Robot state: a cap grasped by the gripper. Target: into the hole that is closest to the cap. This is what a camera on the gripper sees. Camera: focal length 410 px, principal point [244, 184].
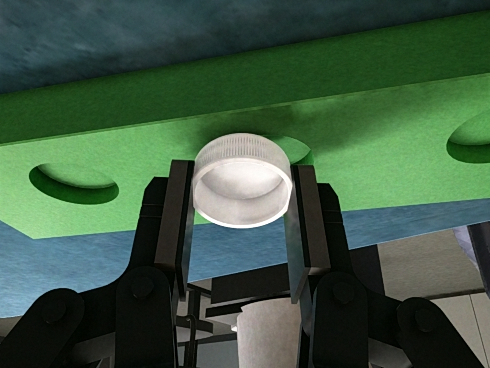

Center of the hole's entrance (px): [266, 162]
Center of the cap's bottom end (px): [241, 166]
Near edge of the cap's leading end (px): [240, 130]
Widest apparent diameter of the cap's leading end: 93 px
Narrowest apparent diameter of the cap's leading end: 67 px
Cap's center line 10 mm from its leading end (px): [241, 188]
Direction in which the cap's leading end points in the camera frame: [-0.01, -0.73, 0.69]
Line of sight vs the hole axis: 57.1 degrees
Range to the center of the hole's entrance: 14.5 cm
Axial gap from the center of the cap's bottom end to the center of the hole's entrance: 6.2 mm
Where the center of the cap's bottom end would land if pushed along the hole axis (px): [242, 151]
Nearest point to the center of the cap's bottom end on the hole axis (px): [267, 178]

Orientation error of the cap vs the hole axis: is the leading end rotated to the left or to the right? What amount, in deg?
1.1 degrees left

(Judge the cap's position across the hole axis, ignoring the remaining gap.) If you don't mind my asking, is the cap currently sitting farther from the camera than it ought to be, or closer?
closer

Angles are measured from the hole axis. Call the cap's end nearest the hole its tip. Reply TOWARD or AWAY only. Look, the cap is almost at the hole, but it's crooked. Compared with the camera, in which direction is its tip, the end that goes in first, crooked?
AWAY

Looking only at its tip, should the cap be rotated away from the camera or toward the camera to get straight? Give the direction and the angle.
Toward the camera, 13.5°
